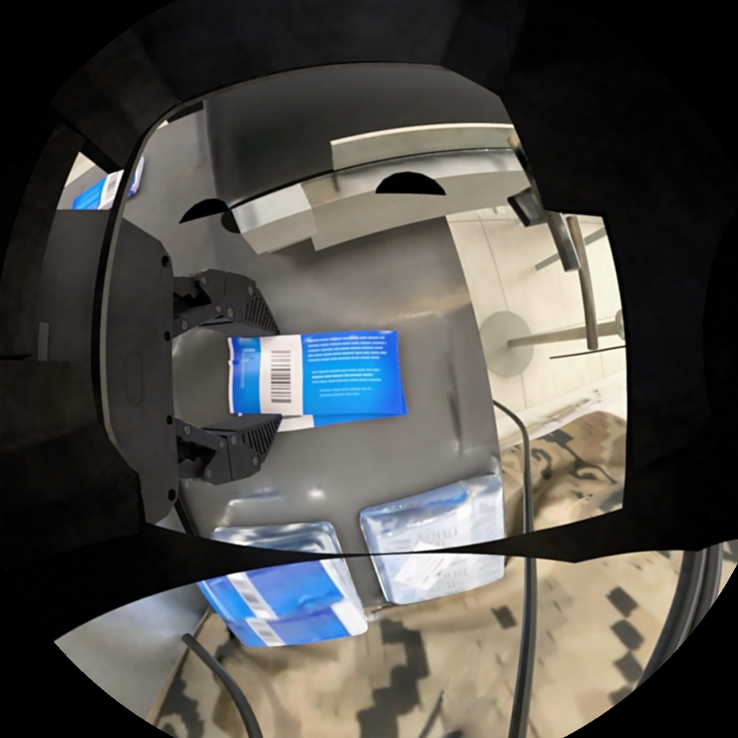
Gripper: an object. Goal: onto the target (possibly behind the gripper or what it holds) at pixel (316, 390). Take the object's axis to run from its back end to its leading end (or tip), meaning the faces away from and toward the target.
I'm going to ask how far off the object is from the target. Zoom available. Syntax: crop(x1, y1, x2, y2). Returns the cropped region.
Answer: crop(130, 260, 450, 580)
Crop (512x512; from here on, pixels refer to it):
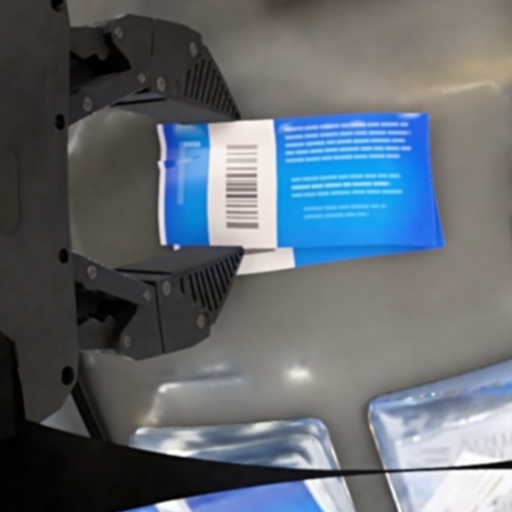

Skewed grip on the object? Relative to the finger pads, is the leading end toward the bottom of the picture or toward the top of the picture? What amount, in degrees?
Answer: Unclear from this view: somewhere between 9° up and 19° down. A closer look or another angle would help.

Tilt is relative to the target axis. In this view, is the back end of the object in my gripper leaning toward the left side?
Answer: Yes

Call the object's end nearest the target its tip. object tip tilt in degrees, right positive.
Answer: 5

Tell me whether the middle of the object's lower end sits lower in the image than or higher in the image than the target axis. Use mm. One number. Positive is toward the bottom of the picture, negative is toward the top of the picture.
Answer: -8.1
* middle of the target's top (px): (298, 208)
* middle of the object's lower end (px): (286, 191)
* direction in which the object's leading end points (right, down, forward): [0.03, 0.00, 1.00]

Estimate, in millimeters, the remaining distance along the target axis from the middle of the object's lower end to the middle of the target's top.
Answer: Hard to tell when looking along the axis: roughly 0 to 17 mm. A side view would settle it.
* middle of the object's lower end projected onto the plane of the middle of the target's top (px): (287, 190)
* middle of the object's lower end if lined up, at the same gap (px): (297, 209)
